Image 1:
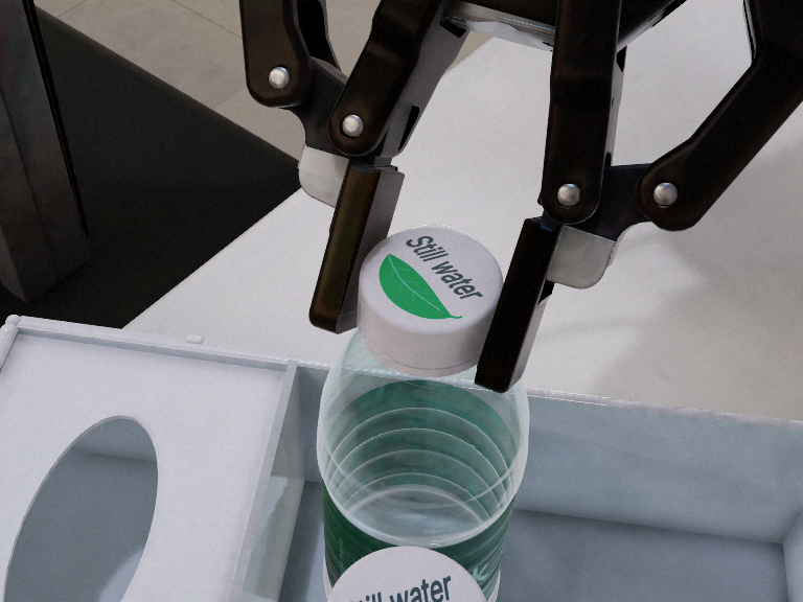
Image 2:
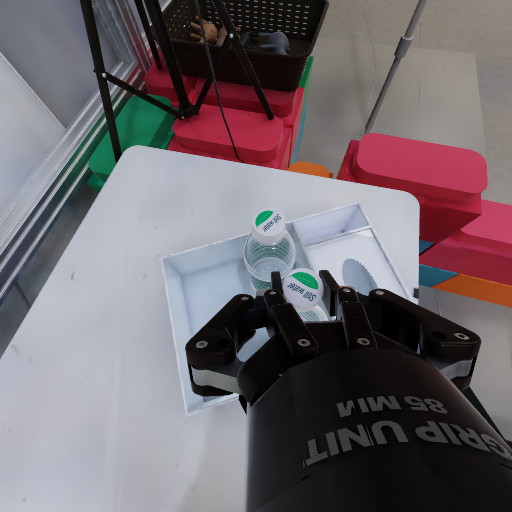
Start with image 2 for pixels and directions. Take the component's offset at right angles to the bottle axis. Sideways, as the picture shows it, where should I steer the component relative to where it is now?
Further right
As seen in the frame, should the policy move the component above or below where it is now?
Below
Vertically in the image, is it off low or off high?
High
